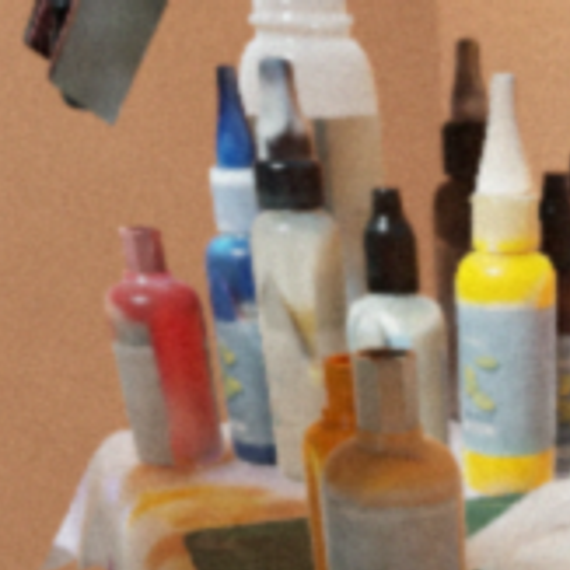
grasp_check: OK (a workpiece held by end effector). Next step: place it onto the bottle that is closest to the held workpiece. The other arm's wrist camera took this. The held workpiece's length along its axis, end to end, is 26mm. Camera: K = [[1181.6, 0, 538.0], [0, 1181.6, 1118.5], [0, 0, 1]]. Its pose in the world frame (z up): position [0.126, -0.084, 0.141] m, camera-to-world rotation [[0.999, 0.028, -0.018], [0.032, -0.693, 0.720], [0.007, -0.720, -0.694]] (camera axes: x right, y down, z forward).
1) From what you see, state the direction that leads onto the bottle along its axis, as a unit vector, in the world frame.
[0.00, 0.00, -1.00]
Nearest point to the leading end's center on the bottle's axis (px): [115, 97]

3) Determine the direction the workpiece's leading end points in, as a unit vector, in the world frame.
[-0.03, 0.33, -0.94]

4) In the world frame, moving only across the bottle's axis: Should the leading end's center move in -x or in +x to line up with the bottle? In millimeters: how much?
+x, 8.7 mm
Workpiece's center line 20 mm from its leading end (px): [71, 22]
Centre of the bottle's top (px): [139, 229]
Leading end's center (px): [91, 97]
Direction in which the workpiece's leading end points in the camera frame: [-0.02, 0.45, 0.89]

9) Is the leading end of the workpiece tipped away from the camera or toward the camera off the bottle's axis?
Away
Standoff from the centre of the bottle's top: 36.1 mm
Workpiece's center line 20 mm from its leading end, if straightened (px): [75, 16]
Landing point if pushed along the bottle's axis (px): [116, 228]
